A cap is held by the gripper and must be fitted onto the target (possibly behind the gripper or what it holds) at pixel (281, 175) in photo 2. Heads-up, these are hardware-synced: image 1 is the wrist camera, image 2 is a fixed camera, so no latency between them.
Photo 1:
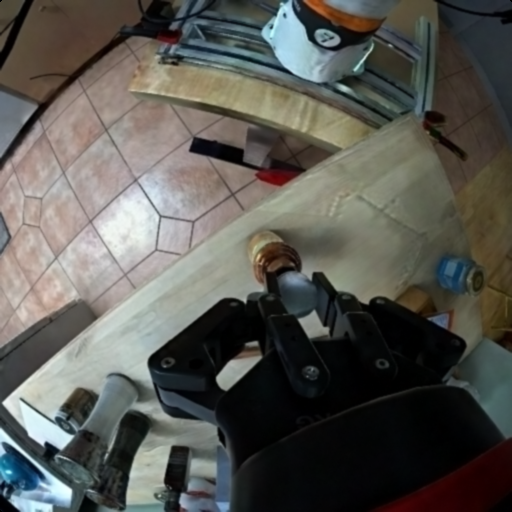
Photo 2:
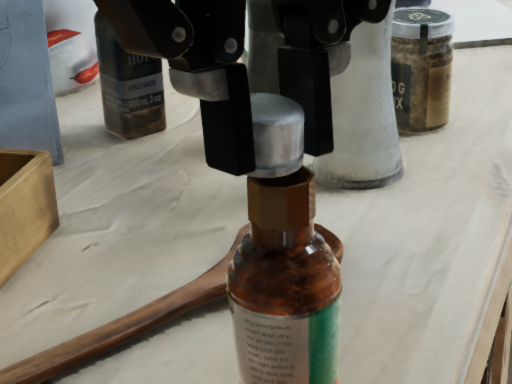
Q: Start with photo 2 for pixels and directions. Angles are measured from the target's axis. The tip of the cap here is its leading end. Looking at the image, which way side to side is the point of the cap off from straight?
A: Left

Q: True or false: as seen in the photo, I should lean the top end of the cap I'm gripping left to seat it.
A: True

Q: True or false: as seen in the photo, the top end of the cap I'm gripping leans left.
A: False

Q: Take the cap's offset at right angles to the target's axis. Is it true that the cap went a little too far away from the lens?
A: Yes

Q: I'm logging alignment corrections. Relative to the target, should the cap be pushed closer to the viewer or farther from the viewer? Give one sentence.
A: It should be pushed closer to the viewer.

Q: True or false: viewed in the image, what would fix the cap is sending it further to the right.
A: True

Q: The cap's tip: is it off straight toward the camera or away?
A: Away, by 4°.

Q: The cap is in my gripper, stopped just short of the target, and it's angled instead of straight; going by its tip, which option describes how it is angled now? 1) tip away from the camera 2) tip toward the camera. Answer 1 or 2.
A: 1

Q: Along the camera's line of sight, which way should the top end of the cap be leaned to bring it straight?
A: Away from the camera
